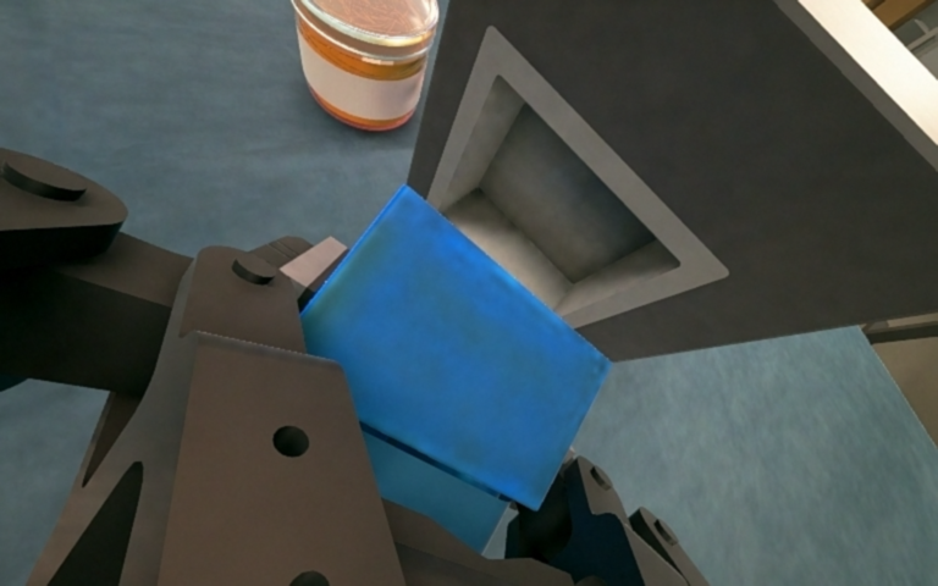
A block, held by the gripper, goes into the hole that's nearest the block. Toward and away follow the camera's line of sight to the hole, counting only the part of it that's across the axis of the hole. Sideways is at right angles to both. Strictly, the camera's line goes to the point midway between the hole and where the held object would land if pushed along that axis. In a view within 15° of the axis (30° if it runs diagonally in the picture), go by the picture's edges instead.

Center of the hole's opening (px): [524, 233]
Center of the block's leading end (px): [467, 287]
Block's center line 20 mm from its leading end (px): [429, 344]
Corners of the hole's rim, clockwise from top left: [497, 71], [683, 265], [540, 325], [435, 216]
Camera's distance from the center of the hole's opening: 11.0 cm
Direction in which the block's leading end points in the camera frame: [0.54, -0.81, 0.22]
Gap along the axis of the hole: 31 mm
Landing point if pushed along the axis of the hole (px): [525, 232]
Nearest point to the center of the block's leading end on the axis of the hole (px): [466, 288]
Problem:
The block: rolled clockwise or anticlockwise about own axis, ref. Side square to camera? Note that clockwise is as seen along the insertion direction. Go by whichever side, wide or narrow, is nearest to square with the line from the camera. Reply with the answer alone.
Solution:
Clockwise
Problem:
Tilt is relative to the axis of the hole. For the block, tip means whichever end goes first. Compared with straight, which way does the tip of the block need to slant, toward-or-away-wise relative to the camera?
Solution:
Away from the camera
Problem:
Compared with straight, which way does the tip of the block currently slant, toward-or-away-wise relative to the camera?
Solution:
Toward the camera
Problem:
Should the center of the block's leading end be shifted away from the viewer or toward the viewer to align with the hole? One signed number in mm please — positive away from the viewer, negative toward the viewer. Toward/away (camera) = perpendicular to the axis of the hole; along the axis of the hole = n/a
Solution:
1
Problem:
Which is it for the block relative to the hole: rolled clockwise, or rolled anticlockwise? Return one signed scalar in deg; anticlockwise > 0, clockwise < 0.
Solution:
-16.1
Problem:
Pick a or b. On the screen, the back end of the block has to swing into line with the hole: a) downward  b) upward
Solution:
b
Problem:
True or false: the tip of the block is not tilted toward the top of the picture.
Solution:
False
